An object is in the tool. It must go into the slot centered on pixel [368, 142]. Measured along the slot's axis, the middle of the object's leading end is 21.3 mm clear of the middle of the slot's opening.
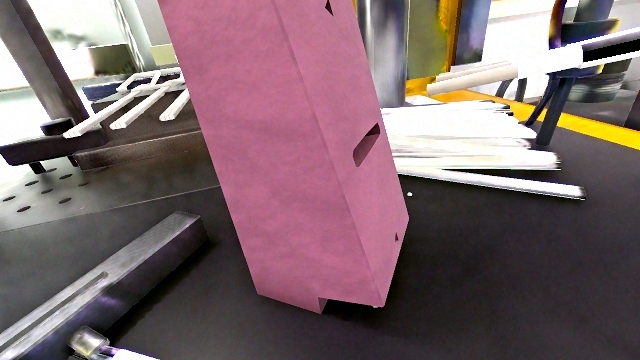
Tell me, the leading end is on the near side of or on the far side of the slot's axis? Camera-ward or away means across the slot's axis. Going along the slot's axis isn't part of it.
Near side
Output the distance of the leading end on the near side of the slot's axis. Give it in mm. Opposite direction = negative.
13.0
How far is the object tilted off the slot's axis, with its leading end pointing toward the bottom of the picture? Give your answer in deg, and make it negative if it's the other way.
-2
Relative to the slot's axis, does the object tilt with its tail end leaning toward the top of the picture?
No
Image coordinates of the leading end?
(434, 84)
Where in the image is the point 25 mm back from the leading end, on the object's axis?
(603, 43)
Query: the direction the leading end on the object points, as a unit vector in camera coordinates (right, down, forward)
[-0.85, 0.07, 0.52]
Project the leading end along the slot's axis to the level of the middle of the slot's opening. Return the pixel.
(342, 108)
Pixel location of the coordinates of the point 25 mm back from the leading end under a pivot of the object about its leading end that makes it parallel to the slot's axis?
(604, 38)
